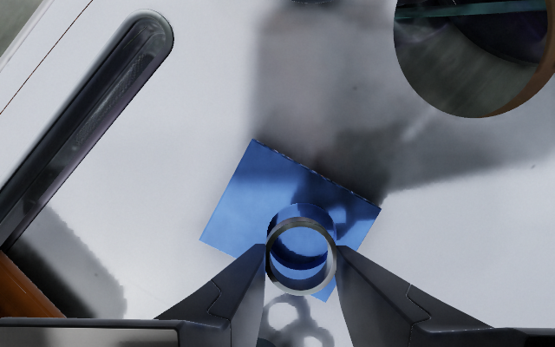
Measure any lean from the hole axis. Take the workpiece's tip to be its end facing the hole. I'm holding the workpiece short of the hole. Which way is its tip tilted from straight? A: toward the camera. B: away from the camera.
B

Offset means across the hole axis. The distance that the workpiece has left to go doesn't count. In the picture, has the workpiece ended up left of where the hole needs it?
Yes
